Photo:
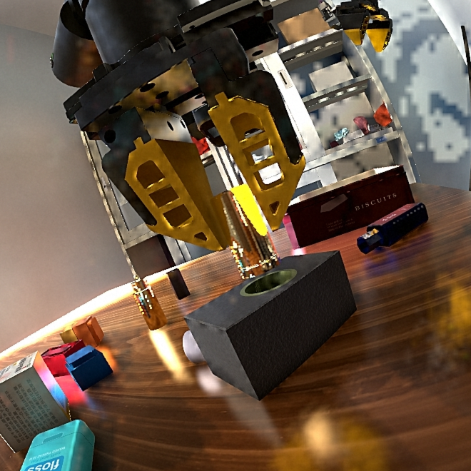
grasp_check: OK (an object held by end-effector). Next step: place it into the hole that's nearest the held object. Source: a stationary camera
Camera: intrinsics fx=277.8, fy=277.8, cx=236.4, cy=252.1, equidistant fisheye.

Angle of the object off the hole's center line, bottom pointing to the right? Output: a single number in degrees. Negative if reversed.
+1
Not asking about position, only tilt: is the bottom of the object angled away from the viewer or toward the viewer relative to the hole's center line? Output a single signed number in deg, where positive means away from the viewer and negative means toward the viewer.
-1
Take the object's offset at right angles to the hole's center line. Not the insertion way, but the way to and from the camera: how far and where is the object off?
3.4 mm too close to the camera
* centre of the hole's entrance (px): (268, 281)
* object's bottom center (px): (261, 269)
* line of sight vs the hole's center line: 74°
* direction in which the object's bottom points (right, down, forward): [0.39, 0.91, 0.12]
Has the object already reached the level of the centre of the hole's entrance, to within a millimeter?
no
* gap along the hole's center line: 8.3 mm
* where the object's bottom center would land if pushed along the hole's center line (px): (267, 284)
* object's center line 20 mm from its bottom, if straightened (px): (246, 231)
